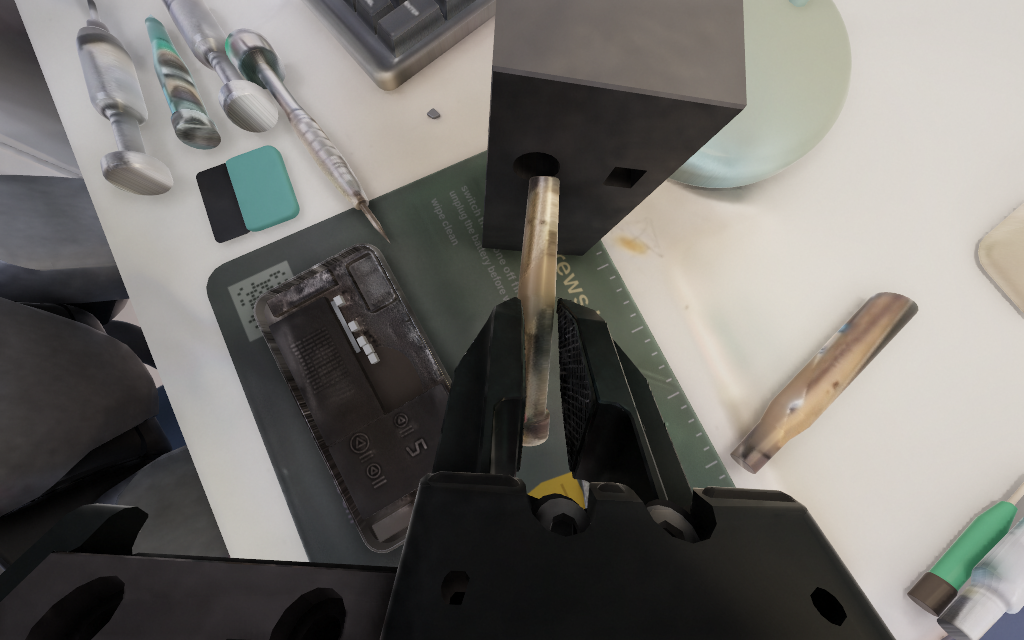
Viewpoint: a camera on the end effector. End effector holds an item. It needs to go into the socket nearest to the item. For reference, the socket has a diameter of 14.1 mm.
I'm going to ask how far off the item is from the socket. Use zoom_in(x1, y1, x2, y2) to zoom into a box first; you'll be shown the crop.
zoom_in(440, 110, 660, 330)
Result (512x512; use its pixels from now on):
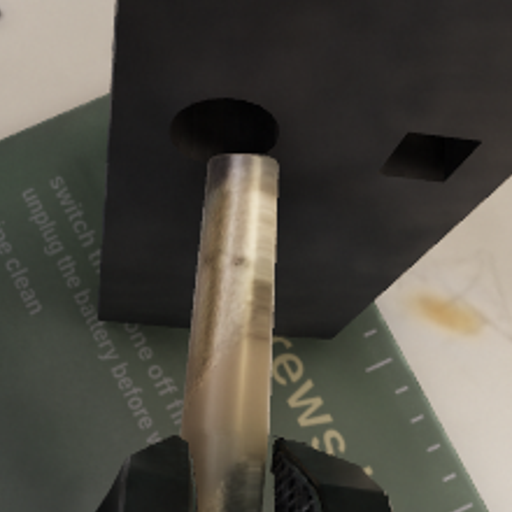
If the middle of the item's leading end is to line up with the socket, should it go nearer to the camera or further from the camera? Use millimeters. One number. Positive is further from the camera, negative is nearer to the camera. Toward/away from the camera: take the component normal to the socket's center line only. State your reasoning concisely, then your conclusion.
Leading end at (243, 160), socket at (223, 134)
Gap along the axis ≈ 2.6 mm
Pushed straight in, it lands at (244, 141)
Its miss has a component of 7.4 px further from the camera
Scale that way ≈ 4.64 px/mm
Offset = 7.4 / 4.64 = 1.6 mm
=> -1.6
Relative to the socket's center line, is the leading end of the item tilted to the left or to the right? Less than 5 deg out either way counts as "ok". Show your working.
Leading end at (243, 160)
30 mm back along its center line: (227, 391)
If it were straight, that would be at (233, 385)
The difference has a component of 5.4 px to the left
At about 7.56 px/mm, that's 5.4 / 7.56 = 0.7 mm
Its back end leans asin(0.7 / 30) = 1° that way, so its leading end points to the right
=> ok
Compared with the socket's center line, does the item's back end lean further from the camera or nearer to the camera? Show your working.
If it were straight, the item would be seen about 59° from end-on
It's seen about 79° from end-on
Its back end leans 79 - 59 = 20° further from the camera, so its leading end points nearer to the camera
=> Further
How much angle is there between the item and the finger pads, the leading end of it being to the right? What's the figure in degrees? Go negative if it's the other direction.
-1
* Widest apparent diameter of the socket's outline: 110 px
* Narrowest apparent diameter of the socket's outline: 66 px
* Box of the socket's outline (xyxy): [168, 98, 278, 164]
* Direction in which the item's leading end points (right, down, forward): [0.05, -0.97, -0.24]
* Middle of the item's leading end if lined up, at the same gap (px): (222, 152)
